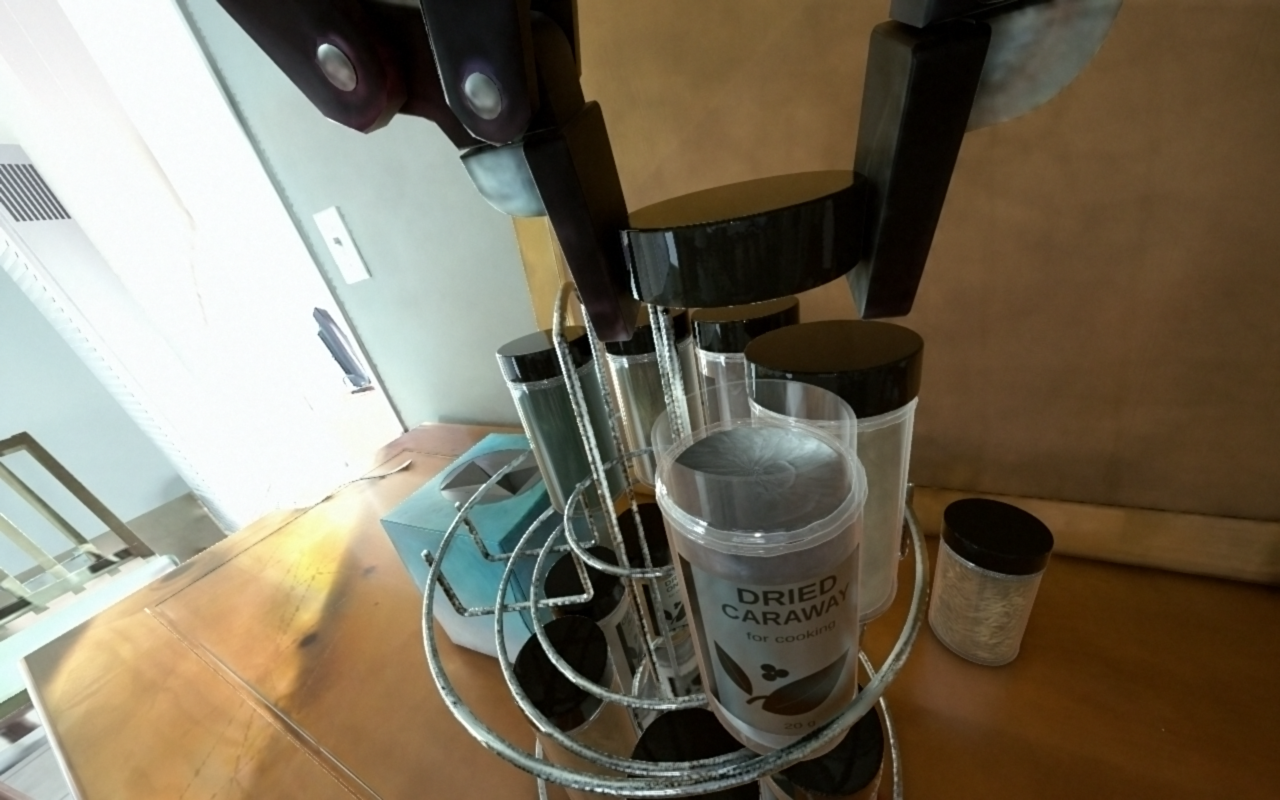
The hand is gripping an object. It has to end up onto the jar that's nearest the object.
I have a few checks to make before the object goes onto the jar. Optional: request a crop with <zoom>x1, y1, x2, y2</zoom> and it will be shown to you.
<zoom>520, 20, 1040, 540</zoom>
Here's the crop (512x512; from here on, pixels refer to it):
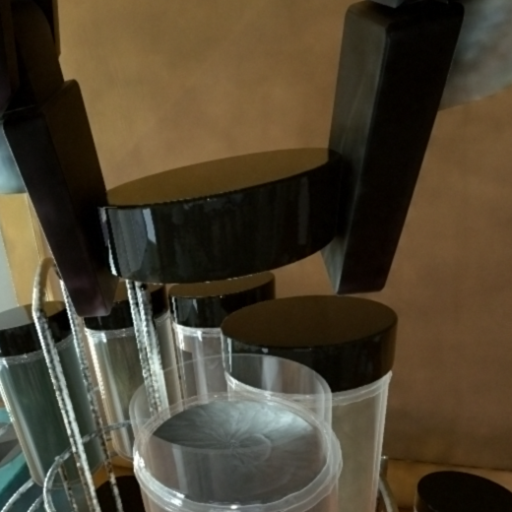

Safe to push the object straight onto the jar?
Not yet. Tilt the object's top 8 degrees away from the viewer, pivoting on its lower end. Move the object 0.9 mm to the left and 11.3 mm toward the viewer. Then slide it straight on.

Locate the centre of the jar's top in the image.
(222, 392)

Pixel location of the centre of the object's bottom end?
(211, 242)

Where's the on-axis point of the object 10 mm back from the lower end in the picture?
(208, 188)

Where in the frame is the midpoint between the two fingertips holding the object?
(214, 284)

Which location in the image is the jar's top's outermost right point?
(328, 384)

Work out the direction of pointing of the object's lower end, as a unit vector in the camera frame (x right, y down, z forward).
[0.20, 0.82, 0.53]

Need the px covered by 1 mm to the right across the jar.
5.0

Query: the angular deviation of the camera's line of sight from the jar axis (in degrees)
61 degrees

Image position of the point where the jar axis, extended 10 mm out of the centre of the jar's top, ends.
(217, 349)

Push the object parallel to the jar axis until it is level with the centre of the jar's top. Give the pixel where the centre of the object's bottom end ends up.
(224, 368)
